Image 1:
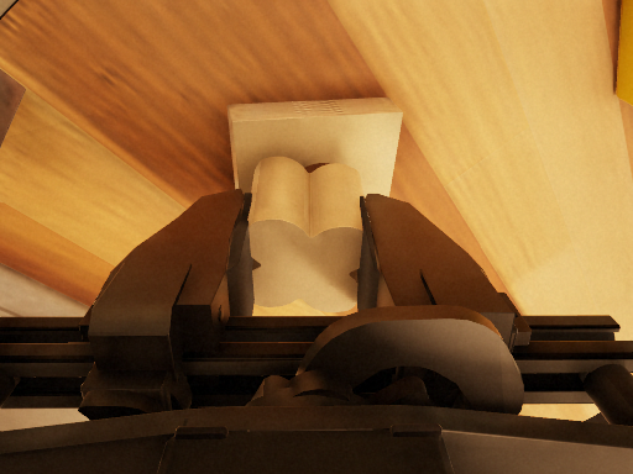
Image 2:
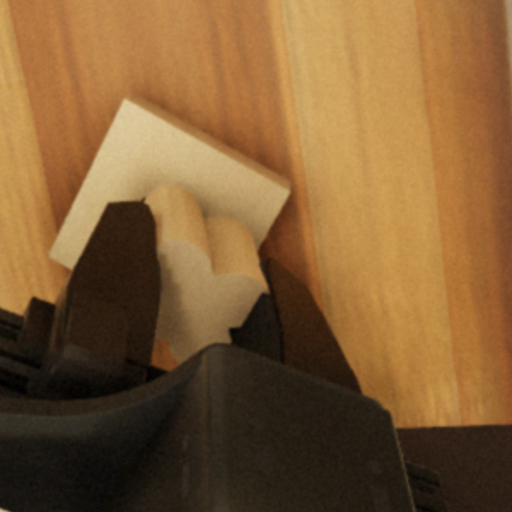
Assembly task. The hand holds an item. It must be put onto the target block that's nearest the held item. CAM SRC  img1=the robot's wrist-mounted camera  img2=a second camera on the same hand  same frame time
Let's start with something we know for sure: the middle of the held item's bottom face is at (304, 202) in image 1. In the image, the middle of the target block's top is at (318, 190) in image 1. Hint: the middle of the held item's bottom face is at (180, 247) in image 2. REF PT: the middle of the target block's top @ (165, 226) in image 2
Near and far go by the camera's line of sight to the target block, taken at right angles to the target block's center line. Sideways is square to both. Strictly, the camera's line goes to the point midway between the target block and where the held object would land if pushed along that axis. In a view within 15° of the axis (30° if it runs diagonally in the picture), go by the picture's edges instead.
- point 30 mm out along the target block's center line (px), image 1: (356, 265)
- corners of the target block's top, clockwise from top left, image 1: (231, 122), (405, 106), (382, 240), (243, 263)
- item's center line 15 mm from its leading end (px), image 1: (305, 237)
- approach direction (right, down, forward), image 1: [-0.27, -0.63, 0.73]
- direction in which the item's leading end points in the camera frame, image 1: [-0.03, -0.61, 0.79]
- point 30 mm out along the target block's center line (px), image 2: (142, 270)
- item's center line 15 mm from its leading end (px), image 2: (185, 280)
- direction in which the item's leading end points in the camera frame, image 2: [-0.03, -0.44, 0.90]
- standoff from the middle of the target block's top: 5.3 mm
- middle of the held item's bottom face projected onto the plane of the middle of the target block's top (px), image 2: (184, 240)
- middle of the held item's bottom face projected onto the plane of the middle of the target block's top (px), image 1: (299, 190)
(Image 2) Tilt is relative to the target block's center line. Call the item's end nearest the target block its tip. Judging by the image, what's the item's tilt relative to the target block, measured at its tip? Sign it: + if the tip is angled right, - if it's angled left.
-14°
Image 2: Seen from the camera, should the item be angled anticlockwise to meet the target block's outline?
Yes
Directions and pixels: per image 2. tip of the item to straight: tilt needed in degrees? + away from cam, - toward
+4°
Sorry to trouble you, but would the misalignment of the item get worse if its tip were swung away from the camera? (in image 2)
No
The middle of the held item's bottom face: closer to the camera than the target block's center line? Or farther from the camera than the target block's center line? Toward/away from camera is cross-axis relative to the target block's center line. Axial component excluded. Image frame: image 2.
farther
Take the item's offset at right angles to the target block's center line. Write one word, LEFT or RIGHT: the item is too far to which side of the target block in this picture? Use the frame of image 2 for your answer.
RIGHT
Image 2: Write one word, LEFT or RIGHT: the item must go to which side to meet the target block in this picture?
LEFT
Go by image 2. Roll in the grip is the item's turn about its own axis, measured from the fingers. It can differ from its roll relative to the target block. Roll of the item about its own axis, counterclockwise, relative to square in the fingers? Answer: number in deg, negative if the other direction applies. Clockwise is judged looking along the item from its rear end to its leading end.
-7
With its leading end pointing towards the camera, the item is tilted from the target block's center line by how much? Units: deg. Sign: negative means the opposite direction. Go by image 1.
-8
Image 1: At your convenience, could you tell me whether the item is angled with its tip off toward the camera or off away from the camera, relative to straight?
Away
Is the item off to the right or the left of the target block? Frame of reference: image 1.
It's off to the left.
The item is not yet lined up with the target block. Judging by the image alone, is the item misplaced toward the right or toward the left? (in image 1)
Toward the left
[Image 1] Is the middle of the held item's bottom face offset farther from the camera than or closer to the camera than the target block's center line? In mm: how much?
2.7 mm closer
